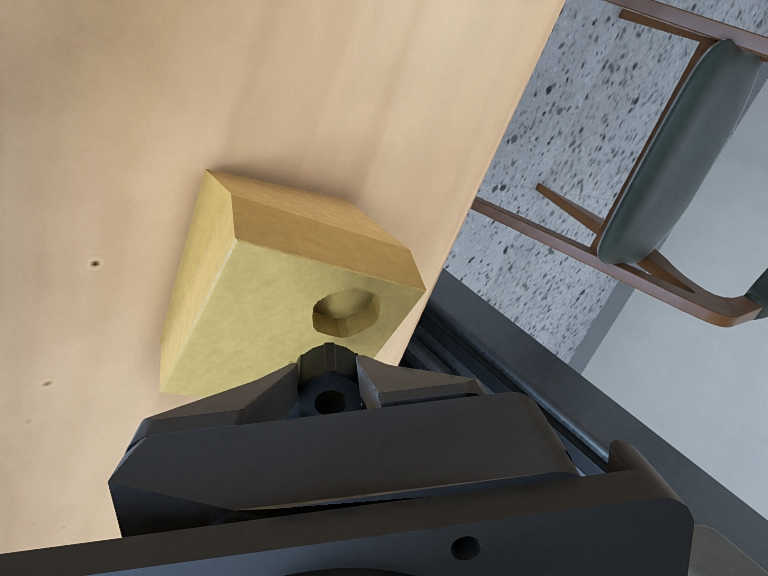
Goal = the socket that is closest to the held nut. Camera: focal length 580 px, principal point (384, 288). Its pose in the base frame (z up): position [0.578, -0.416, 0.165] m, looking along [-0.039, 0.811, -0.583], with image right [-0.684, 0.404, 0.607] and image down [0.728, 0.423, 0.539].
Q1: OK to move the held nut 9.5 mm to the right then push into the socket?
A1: No. Swing the held nut's tail end 5° to the right and 16° away from the viewer, pivoting on its leading end. Then make that move, and guide it straight in.

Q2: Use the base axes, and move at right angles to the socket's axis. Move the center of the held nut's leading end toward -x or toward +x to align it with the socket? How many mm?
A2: 8.2 mm -x

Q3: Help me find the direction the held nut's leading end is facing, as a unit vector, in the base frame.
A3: [-0.32, 0.45, -0.84]

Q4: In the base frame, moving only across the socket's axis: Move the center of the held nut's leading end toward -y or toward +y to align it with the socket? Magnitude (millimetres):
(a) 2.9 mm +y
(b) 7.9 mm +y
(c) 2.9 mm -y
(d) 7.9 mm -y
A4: a

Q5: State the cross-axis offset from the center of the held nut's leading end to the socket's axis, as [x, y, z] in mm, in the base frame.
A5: [-8.2, 2.9, 3.9]

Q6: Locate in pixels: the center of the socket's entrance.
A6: (346, 313)

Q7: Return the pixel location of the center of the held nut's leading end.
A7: (329, 369)

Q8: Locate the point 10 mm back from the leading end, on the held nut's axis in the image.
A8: (330, 390)

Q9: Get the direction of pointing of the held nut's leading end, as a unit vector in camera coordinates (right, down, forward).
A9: [-0.11, -0.49, 0.86]

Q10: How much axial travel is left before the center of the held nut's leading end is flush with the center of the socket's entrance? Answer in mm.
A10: 20.2 mm

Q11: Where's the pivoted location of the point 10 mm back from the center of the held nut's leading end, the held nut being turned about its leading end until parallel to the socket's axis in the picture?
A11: (334, 395)

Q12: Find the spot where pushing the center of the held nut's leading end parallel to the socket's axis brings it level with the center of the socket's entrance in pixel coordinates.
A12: (319, 321)
